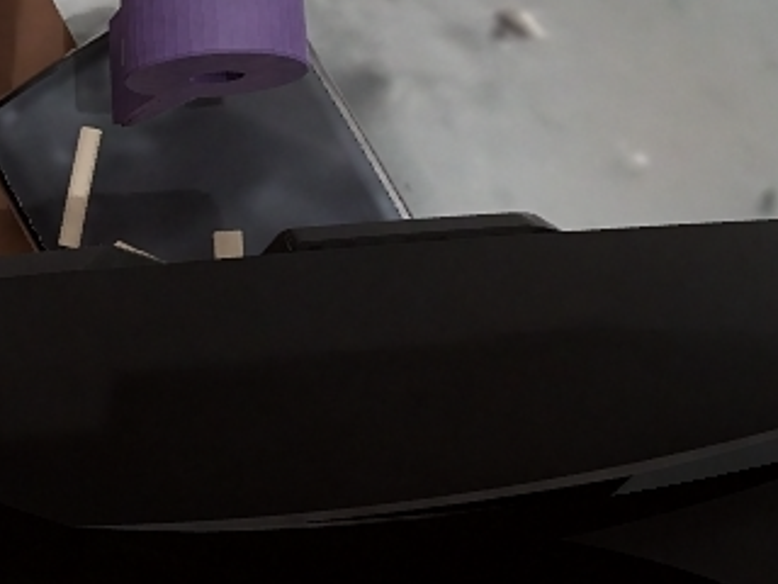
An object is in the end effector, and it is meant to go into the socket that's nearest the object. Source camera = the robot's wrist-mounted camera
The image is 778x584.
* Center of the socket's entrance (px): [217, 77]
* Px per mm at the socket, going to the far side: 1.4

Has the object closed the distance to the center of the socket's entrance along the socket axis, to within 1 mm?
No
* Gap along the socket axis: 26 mm
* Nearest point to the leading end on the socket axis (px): [228, 231]
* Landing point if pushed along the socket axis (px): [215, 79]
